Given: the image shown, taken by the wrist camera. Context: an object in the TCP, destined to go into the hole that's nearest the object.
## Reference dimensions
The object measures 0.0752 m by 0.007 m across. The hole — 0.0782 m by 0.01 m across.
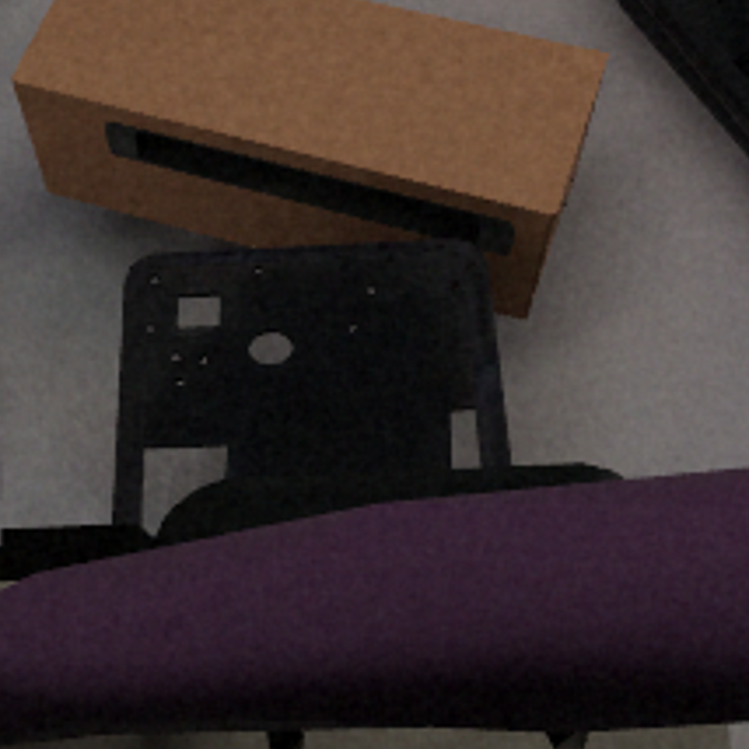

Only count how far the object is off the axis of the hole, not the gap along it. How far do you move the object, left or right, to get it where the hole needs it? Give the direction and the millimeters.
5.6 mm left
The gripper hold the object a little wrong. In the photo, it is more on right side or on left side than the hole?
Right side
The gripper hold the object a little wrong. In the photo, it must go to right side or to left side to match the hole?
Left side
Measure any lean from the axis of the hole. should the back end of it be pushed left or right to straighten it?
left
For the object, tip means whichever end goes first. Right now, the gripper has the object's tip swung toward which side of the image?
Left
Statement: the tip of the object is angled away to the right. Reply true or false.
false
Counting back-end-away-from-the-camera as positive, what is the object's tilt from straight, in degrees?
-8.7 degrees
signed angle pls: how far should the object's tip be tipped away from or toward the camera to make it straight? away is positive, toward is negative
-8.7°
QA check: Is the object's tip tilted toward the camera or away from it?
The tip is tilted 8.7° away from the camera.
